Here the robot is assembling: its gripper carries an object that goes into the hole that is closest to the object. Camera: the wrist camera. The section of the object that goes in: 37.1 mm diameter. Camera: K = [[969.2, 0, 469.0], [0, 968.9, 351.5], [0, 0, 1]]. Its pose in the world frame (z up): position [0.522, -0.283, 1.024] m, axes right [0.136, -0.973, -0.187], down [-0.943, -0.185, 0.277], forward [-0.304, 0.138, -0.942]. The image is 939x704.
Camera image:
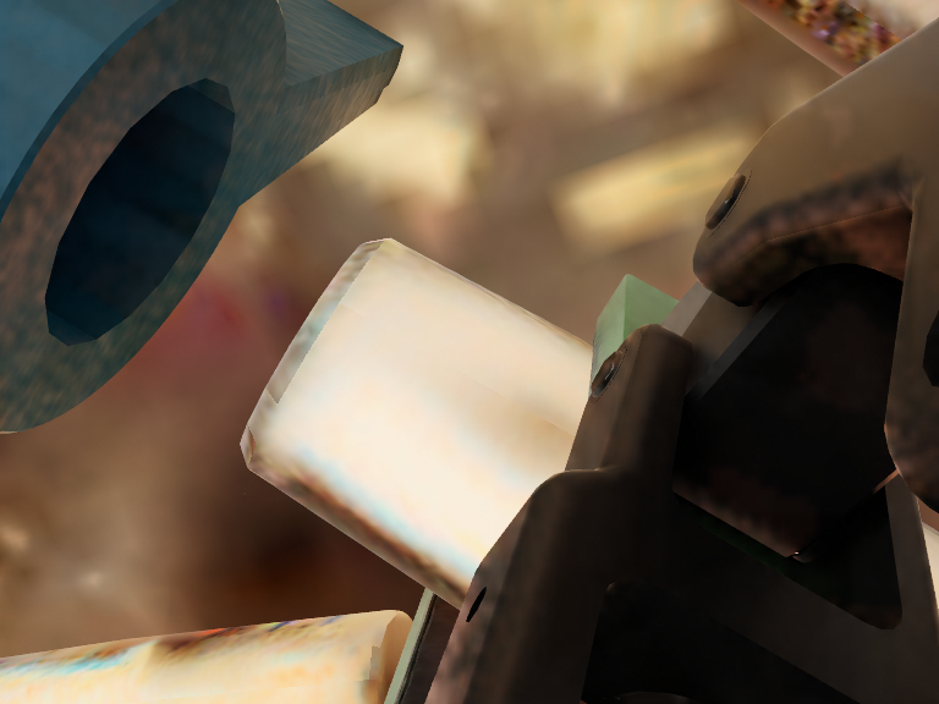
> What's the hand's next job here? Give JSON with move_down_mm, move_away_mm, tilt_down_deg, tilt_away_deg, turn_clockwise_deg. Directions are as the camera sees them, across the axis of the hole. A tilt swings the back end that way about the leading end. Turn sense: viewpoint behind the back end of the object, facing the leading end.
{"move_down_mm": -3.7, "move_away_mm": 0.5, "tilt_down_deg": 0, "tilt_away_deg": -4, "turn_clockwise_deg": 0}

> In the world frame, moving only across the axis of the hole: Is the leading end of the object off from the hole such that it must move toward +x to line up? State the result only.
yes

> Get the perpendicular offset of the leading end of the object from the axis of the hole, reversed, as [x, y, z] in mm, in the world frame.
[3.0, -1.2, -1.9]

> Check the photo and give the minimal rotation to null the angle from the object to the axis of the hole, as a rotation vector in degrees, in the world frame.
[-4, 1, 2]

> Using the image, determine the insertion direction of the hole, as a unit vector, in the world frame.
[0.36, 0.93, 0.00]

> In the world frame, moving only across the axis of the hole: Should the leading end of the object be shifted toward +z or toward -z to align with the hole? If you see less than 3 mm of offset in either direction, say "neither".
neither

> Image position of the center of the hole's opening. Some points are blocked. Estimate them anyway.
(148, 215)

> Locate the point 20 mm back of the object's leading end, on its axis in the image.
(441, 425)

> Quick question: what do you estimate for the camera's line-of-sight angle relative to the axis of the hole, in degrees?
69°

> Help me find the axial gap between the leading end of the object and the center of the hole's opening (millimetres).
25.6 mm

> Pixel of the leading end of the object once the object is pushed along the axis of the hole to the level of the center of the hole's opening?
(131, 240)

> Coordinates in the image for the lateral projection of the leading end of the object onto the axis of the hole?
(320, 319)

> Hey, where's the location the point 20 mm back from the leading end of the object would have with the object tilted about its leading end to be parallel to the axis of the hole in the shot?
(441, 426)

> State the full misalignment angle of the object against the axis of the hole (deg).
4°
